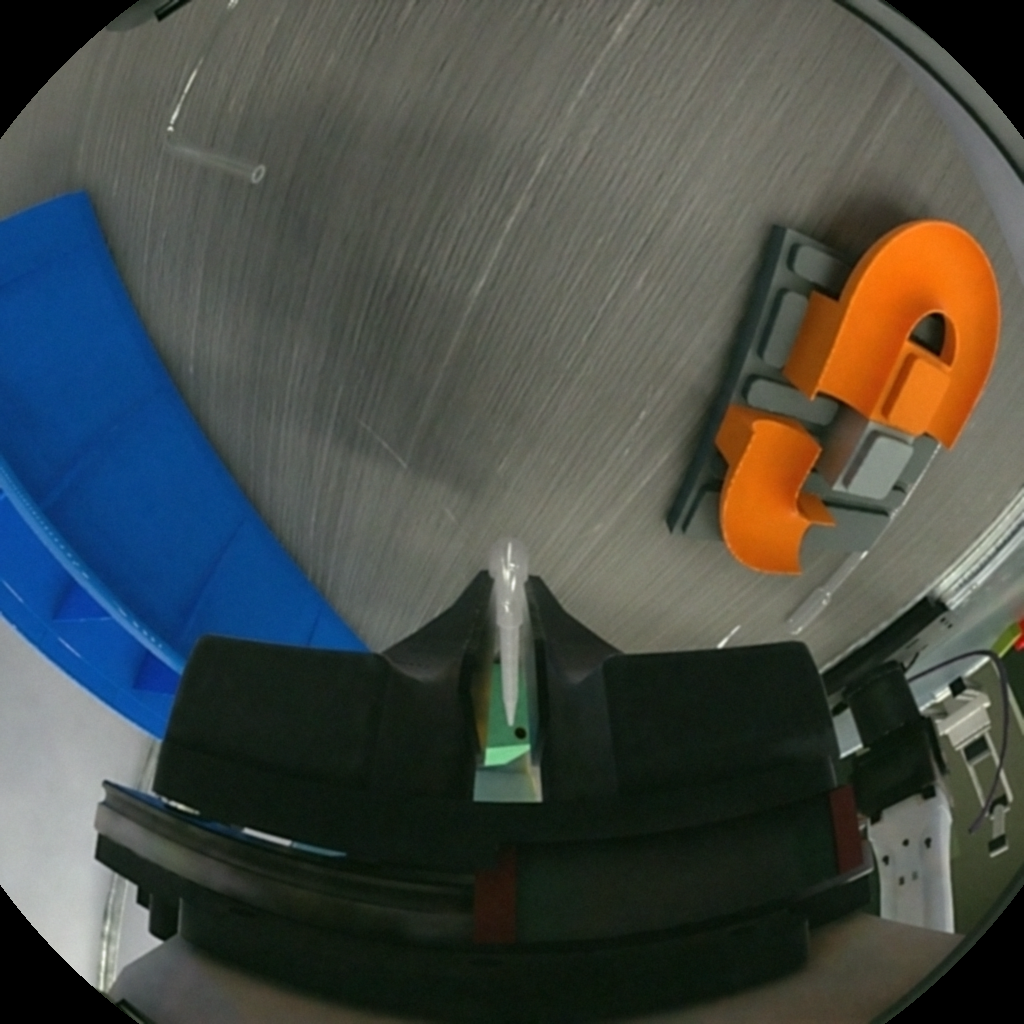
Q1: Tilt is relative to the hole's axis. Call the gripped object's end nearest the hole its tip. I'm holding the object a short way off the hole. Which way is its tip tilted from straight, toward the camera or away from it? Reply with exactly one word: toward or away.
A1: away

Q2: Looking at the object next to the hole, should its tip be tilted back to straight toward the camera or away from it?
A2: Its tip should be tilted back toward the camera.

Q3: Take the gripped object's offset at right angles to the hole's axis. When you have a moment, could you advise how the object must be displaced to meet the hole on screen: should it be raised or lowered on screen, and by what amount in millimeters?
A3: Lowered, 8.1 mm

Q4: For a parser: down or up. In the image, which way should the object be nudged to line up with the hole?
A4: down

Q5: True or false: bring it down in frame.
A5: True

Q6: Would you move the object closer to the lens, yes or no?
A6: No

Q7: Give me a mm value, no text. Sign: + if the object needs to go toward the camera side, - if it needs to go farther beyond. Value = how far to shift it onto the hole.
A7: -2.8

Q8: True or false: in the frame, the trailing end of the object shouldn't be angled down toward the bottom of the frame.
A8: False

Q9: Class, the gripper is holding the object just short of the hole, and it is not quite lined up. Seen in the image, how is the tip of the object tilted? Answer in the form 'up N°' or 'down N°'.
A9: down 15°
